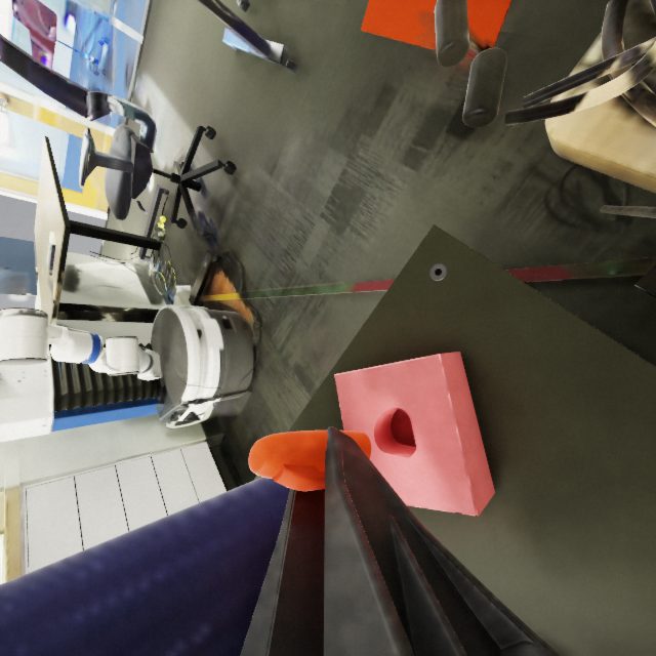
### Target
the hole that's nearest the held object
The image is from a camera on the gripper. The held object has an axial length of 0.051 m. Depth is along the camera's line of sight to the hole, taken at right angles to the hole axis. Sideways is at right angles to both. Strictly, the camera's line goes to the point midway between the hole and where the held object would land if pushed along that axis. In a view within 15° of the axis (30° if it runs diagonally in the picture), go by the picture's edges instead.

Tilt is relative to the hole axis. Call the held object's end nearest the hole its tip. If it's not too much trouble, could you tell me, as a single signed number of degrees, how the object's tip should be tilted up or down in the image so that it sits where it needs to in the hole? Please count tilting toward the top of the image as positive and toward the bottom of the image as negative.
+15°
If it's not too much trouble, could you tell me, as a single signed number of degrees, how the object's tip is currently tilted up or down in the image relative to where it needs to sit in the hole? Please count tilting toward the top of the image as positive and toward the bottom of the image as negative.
-15°
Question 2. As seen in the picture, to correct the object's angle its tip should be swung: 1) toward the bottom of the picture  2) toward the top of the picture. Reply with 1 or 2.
2
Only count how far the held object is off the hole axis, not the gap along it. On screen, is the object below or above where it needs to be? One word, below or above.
below
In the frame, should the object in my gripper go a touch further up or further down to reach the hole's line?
up
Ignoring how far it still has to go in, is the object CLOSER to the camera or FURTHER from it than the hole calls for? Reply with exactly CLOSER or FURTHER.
FURTHER
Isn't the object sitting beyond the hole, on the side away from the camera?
Yes
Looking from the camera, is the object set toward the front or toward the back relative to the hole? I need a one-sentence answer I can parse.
It is set toward the back.
